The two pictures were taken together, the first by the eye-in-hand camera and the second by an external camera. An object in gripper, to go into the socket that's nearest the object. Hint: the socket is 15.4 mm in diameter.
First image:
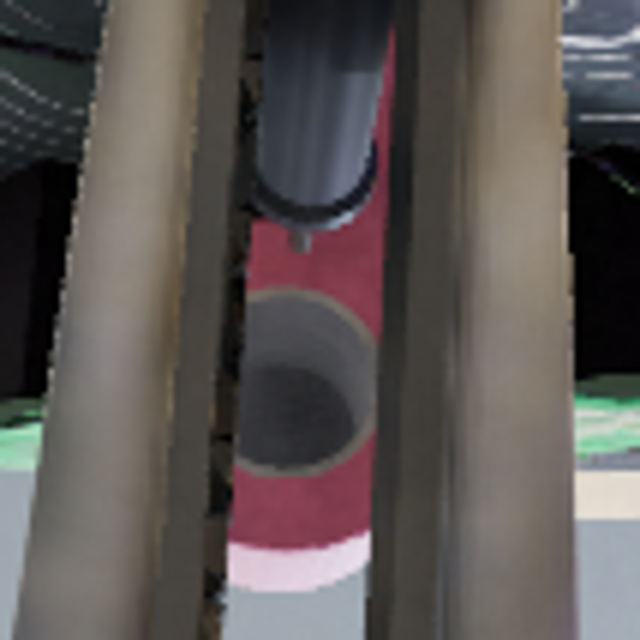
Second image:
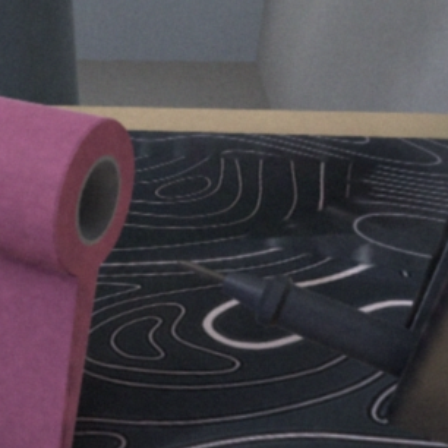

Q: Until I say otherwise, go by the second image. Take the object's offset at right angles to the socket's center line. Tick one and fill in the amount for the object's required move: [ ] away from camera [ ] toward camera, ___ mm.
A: Toward camera, 4.6 mm

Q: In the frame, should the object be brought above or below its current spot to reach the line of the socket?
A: Above

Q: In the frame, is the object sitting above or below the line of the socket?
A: Below

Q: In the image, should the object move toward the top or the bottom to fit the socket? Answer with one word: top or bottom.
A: top

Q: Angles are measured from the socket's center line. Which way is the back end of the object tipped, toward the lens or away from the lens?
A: Away from the lens

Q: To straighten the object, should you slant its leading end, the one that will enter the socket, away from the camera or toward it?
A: away

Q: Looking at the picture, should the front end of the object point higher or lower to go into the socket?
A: lower

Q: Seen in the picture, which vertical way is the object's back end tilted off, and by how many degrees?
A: Down, 6°

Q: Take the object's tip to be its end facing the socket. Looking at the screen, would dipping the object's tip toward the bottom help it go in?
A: Yes
